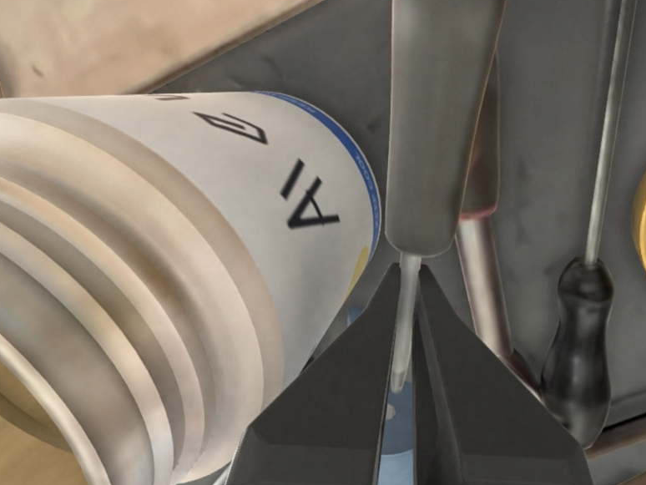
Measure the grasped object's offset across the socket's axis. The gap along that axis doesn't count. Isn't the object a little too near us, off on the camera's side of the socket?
No
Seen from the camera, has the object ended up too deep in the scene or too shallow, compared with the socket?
Too deep
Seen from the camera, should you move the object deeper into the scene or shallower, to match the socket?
Shallower
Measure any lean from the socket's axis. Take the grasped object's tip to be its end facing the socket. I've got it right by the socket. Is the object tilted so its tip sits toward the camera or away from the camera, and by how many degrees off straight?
Tip away from the camera, 7°
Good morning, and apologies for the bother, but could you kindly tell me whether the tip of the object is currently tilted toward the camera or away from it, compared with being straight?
Away
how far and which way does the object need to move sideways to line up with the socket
3.6 mm left
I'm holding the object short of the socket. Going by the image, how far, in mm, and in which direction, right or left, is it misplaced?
3.6 mm, right
